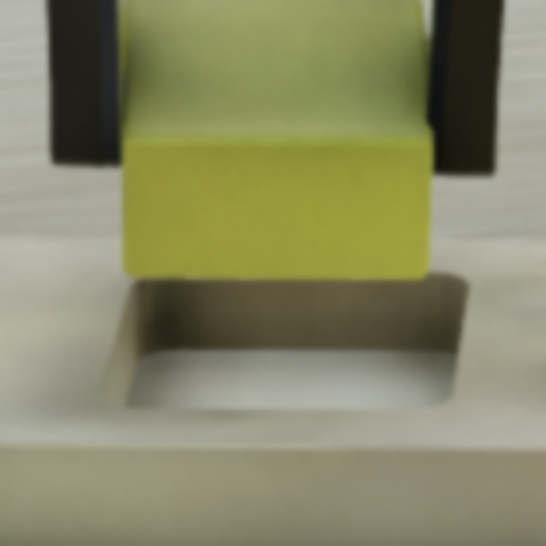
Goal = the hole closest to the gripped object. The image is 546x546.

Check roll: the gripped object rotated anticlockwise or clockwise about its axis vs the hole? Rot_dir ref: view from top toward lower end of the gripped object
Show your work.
Across its lower end, its midline runs from [123, 204] to [424, 206]
Matched to the hole, that would run from [124, 196] to [423, 214]
So it's rolled about 6° anticlockwise
Answer: Anticlockwise
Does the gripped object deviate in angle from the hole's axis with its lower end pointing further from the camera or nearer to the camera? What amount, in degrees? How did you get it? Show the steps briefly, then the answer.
If it were straight, the gripped object would be seen about 68° from end-on
It's seen about 59° from end-on
Its top leans 68 - 59 = 9° nearer to the camera, so its lower end points further from the camera
Answer: 9 degrees further
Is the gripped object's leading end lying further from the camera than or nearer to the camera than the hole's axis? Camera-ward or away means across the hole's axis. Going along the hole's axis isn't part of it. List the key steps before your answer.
Lower end at [273, 205], hole at [288, 337]
Gap along the axis ≈ 13.7 mm
Pushed straight in, it lands at [277, 328]
Its miss has a component of 9.6 px further from the camera
Scale that way ≈ 3.82 px/mm
Offset = 9.6 / 3.82 = 2.5 mm
Answer: Further
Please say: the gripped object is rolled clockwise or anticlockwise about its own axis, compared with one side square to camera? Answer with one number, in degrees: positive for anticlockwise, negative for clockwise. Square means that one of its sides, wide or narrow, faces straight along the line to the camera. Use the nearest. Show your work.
Across its lower end, its midline runs from [123, 204] to [424, 206]
Square to the camera, that would run from [123, 202] to [424, 208]
So it's rolled about 1° anticlockwise
Answer: 1
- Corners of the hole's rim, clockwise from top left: [135, 268], [472, 271], [449, 410], [95, 407]
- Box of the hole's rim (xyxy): [95, 268, 472, 410]
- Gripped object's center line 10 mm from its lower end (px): [275, 120]
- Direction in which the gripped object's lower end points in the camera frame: [-0.03, 0.83, 0.55]
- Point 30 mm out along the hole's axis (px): [279, 63]
